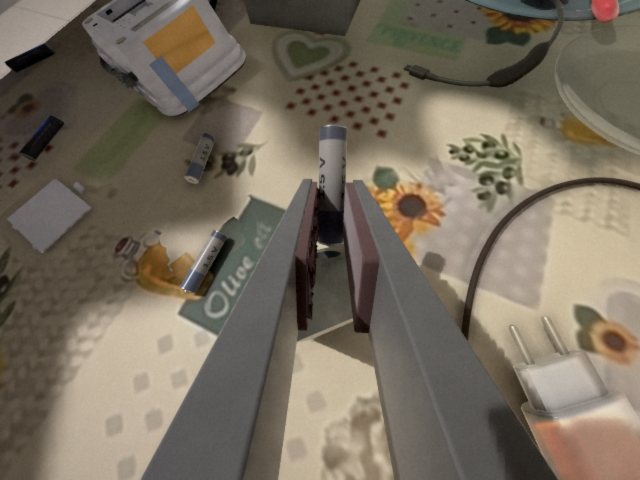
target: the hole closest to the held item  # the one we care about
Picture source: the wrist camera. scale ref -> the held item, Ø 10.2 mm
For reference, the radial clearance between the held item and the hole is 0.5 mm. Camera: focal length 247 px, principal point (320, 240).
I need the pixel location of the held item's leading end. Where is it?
(330, 246)

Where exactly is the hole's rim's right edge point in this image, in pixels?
(340, 253)

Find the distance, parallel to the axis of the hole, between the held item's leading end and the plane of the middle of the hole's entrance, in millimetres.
3.4 mm

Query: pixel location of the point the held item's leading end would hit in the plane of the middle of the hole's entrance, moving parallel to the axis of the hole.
(331, 254)

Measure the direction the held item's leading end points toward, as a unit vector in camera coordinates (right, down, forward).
[-0.01, 0.98, 0.19]

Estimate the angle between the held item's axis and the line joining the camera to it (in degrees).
78

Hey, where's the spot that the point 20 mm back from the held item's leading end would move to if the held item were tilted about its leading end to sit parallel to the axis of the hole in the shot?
(327, 195)

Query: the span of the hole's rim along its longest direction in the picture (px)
28

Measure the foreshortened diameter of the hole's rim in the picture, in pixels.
7

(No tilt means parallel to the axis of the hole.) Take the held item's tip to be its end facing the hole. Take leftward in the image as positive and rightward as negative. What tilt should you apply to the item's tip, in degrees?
-5°

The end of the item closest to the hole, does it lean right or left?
It leans left.

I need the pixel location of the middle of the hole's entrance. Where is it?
(326, 254)

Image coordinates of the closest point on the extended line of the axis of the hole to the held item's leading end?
(325, 246)

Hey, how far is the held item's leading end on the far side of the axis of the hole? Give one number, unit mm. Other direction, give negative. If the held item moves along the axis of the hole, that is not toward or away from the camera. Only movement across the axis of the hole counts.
-0.2

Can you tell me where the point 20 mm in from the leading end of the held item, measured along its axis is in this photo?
(331, 194)
